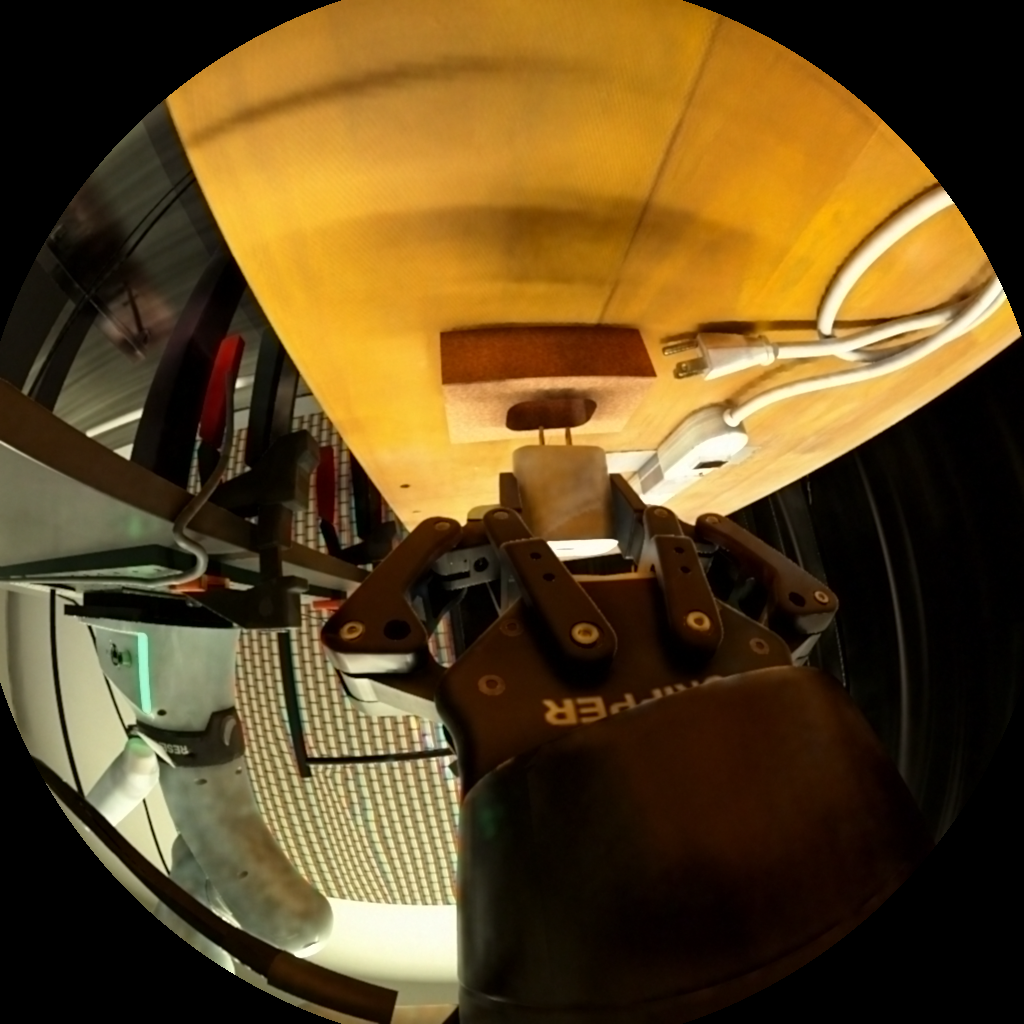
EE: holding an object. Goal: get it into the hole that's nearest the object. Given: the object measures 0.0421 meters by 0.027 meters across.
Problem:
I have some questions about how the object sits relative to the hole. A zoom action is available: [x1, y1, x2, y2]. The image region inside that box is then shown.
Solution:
[390, 380, 660, 650]
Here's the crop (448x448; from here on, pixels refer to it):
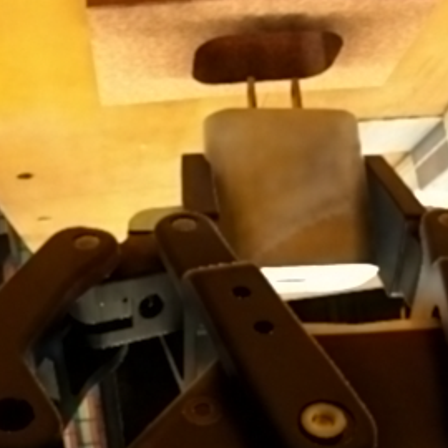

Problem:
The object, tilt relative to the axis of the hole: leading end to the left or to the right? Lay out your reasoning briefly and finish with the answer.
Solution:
Leading end at (272, 80)
50 mm back along its center line: (289, 251)
If it were straight, that would be at (304, 252)
The difference has a component of 14.7 px to the left
At about 3.9 px/mm, that's 14.7 / 3.9 = 3.8 mm
Its tail end leans asin(3.8 / 50) = 4° that way, so its leading end points to the right
=> Right

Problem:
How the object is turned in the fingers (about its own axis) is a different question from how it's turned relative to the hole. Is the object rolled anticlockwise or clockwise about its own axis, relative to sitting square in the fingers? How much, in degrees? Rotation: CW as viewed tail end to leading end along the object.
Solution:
Clockwise, 2°

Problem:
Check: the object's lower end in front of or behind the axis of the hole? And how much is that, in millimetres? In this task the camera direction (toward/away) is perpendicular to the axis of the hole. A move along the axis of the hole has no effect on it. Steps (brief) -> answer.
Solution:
Leading end at (272, 80), hole at (267, 59)
Gap along the axis ≈ 7.9 mm
Pushed straight in, it lands at (267, 56)
Its miss has a component of 2.5 px toward the viewer
Scale that way ≈ 1.67 px/mm
Offset = 2.5 / 1.67 = 1.5 mm
=> In front, 1.5 mm

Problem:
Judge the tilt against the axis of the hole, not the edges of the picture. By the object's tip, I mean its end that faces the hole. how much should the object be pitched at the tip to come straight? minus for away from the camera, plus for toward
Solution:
+4°

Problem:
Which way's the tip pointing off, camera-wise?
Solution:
Away from the camera.

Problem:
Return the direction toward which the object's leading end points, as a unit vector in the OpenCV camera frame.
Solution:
[-0.04, -0.95, 0.31]

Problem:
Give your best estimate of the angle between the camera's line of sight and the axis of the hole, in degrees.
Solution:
61°
